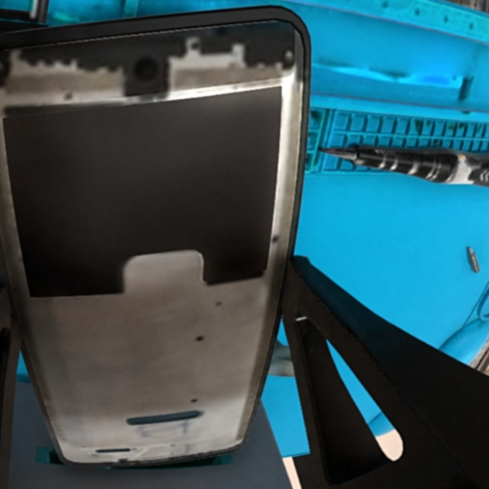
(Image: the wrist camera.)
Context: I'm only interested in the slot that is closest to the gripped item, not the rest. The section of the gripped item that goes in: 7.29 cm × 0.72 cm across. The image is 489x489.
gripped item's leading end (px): (154, 458)
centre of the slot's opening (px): (135, 461)
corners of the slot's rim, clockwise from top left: (48, 448), (219, 450), (222, 463), (46, 462)
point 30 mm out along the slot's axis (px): (144, 434)
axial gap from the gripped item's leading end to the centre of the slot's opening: 10 mm
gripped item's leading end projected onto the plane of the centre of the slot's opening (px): (151, 466)

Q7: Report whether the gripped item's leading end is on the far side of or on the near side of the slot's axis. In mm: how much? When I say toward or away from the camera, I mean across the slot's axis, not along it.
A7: near side, 1 mm

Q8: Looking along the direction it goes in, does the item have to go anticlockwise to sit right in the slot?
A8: No

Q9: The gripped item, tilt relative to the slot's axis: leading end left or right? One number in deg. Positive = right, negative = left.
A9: 9

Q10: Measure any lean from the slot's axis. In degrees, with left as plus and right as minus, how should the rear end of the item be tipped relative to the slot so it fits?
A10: -9°

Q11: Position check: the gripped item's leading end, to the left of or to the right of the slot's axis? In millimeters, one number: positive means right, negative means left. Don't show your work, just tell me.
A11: 7

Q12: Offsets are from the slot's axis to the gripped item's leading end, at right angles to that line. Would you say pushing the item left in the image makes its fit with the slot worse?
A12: No
